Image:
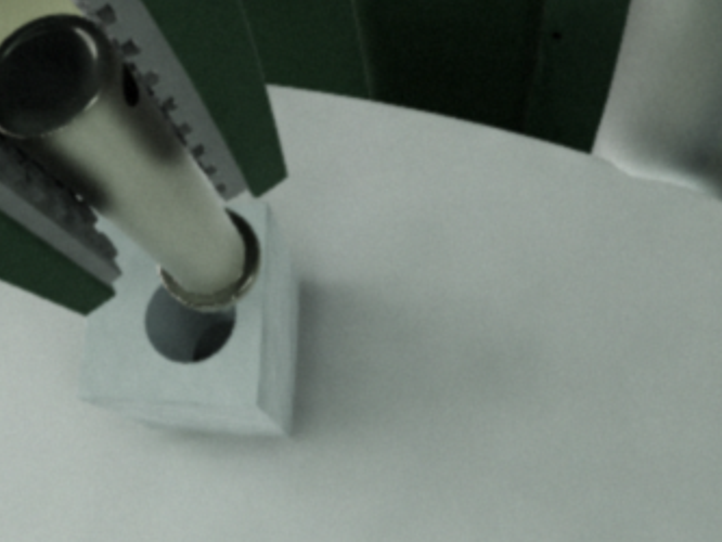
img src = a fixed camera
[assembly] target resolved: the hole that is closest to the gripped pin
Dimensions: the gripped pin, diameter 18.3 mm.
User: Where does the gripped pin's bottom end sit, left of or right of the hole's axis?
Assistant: right
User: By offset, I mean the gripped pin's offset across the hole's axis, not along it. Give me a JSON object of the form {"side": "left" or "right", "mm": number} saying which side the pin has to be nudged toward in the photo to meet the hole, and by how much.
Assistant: {"side": "left", "mm": 14}
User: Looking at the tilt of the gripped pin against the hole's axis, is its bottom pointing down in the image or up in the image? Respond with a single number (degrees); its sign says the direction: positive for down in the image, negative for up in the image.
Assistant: -6
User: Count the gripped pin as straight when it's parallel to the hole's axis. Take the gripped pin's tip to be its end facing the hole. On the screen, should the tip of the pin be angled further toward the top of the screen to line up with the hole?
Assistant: No
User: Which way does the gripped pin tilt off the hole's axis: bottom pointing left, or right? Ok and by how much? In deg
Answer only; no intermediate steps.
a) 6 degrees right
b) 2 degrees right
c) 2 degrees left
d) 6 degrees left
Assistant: c
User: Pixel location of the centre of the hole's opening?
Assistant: [189, 316]
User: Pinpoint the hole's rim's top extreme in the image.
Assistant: [185, 272]
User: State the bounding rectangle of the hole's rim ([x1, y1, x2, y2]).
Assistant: [145, 271, 236, 363]
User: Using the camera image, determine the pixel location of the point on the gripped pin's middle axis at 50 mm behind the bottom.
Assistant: [102, 136]
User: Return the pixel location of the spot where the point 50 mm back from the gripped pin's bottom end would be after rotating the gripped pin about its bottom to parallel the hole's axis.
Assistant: [84, 99]
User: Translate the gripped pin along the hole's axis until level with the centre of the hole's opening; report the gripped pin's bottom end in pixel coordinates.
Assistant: [249, 314]
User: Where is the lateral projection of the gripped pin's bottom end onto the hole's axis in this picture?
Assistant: [138, 265]
